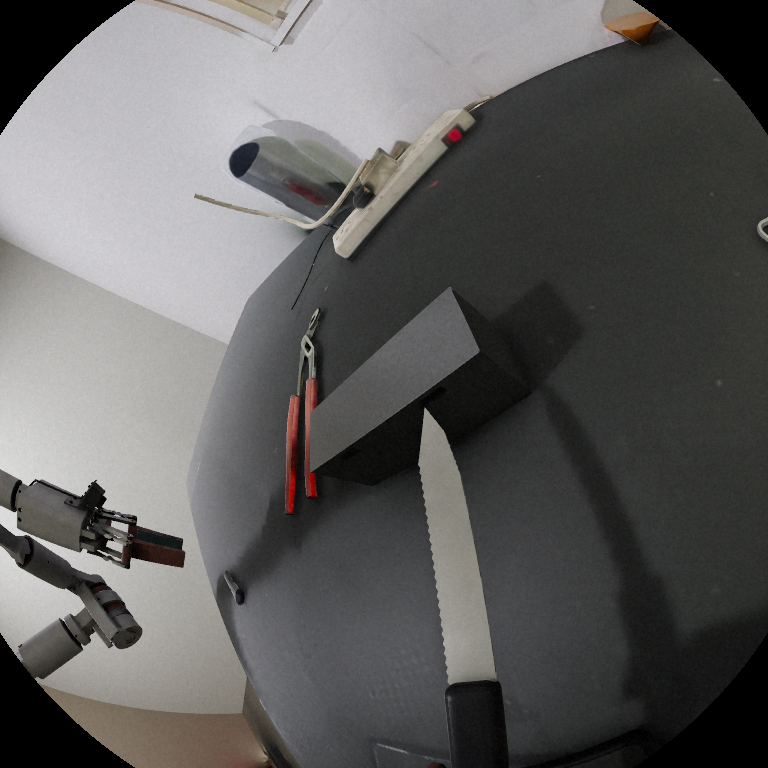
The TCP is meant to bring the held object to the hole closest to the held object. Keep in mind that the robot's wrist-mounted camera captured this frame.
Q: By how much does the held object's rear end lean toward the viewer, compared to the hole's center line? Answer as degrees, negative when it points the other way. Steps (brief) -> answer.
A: If it were straight, the held object would be seen about 57° from end-on
It's seen about 53° from end-on
Its rear end leans 57 - 53 = 4° toward the viewer, so its leading end points away from the viewer
=> 4
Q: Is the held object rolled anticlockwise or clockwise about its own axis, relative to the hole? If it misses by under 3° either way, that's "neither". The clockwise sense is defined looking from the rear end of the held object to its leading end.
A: Clockwise
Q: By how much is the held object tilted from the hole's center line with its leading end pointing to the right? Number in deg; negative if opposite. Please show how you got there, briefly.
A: Leading end at (425, 407)
50 mm back along its center line: (446, 520)
If it were straight, that would be at (450, 521)
The difference has a component of 3.8 px to the left
At about 2.86 px/mm, that's 3.8 / 2.86 = 1.3 mm
Its rear end leans asin(1.3 / 50) = 1° that way, so its leading end points to the right
=> 1
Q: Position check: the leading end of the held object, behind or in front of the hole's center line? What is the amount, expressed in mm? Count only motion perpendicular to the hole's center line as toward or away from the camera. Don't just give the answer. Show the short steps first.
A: Leading end at (425, 407), hole at (430, 399)
Gap along the axis ≈ 6.2 mm
Pushed straight in, it lands at (422, 396)
Its miss has a component of 4.7 px toward the viewer
Scale that way ≈ 1.28 px/mm
Offset = 4.7 / 1.28 = 3.7 mm
=> 3.7 mm in front
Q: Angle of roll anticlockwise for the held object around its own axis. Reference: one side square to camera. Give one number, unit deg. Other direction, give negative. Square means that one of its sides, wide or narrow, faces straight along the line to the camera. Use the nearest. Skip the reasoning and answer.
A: 22
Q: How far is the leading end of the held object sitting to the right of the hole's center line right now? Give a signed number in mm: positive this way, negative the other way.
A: -3.0
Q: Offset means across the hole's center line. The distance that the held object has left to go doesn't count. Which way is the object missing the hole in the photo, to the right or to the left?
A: It's missing it to the left.
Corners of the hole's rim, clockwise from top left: (411, 407), (440, 386), (449, 391), (420, 411)
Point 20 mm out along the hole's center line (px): (439, 437)
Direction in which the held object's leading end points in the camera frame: [-0.08, -0.74, 0.67]
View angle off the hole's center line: 56°
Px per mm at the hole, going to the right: 2.2
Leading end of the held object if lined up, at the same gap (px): (433, 410)
